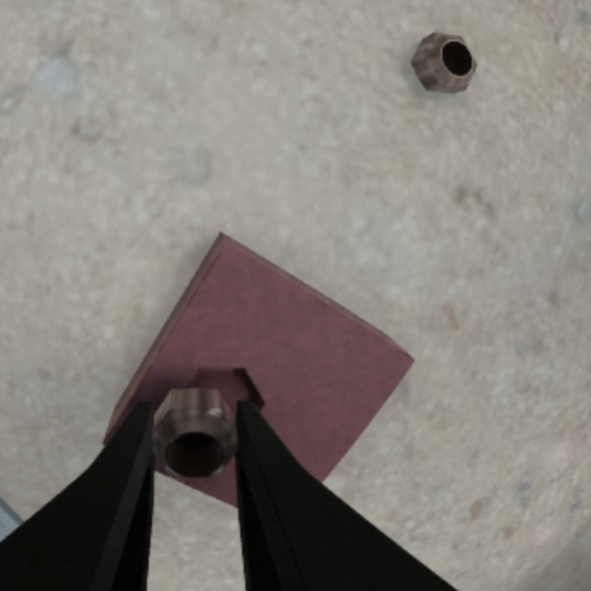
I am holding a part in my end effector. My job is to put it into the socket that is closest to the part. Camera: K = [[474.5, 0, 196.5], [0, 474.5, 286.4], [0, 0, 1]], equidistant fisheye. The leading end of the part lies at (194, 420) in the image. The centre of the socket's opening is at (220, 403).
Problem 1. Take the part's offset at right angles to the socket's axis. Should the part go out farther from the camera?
Yes

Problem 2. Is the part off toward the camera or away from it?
toward

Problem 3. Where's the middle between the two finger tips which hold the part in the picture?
(194, 419)

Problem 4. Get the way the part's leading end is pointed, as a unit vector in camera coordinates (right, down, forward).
[-0.01, -0.25, 0.97]

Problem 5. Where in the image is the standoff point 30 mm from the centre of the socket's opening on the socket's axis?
(226, 459)

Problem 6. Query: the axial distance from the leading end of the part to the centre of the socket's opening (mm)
23.8 mm

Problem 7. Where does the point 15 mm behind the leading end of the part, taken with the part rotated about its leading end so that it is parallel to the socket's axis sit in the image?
(193, 453)

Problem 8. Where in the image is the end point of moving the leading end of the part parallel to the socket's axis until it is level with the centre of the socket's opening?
(194, 381)
